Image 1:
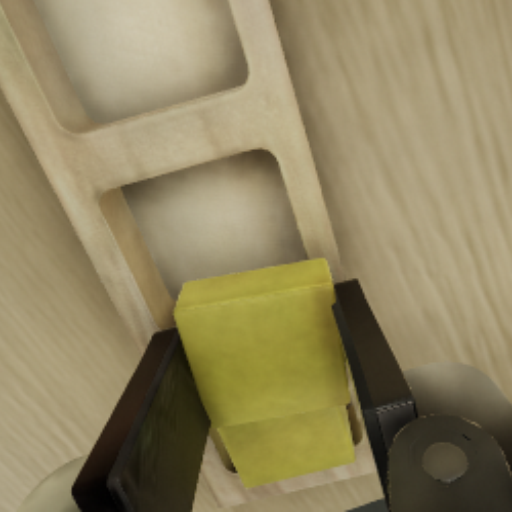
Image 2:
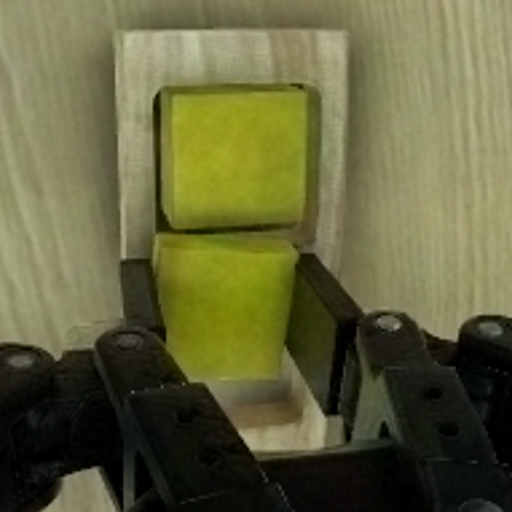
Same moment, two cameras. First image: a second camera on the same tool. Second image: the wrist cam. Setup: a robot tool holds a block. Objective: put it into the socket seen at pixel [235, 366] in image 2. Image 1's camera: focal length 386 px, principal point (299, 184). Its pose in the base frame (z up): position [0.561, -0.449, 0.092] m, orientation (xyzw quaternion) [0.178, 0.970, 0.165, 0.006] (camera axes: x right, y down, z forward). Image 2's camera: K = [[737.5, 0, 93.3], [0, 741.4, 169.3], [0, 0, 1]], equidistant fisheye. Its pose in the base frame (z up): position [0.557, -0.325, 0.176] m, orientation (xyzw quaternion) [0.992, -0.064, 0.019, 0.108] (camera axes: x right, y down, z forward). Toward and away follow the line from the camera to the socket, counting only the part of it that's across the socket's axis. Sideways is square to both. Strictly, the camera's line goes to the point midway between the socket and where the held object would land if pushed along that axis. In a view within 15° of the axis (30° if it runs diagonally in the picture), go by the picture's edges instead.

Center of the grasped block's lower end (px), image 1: (267, 326)
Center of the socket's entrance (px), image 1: (212, 248)
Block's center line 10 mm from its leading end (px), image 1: (267, 359)
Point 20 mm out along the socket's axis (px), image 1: (194, 303)
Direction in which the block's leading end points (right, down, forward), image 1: [-0.07, -0.32, 0.94]
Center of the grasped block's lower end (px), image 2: (214, 299)
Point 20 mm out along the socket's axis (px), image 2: (254, 406)
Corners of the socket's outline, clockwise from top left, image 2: (157, 300), (314, 289), (303, 423), (157, 437)
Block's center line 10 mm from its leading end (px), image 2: (222, 315)
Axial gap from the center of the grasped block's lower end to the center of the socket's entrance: 4.2 mm
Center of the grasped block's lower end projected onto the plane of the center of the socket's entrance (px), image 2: (210, 292)
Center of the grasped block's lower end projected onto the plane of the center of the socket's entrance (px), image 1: (268, 314)
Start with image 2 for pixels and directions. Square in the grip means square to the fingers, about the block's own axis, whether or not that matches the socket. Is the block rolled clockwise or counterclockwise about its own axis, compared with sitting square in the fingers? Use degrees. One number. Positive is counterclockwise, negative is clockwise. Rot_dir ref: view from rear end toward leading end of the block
-6
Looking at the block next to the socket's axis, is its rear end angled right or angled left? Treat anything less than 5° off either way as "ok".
ok
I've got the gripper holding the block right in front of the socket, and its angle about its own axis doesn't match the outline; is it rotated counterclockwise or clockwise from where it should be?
It's rotated 6° clockwise from where it should be.
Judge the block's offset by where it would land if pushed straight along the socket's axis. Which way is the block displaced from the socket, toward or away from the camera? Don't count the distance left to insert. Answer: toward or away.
toward
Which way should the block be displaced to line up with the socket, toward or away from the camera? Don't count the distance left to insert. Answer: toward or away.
away
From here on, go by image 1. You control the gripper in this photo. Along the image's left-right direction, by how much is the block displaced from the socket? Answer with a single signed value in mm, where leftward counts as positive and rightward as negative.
-15.1 mm
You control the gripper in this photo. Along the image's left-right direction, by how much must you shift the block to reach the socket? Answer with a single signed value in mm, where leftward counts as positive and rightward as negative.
+15.1 mm
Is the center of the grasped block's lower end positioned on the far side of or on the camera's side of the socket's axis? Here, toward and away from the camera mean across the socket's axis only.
Far side
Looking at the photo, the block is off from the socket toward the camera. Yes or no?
No
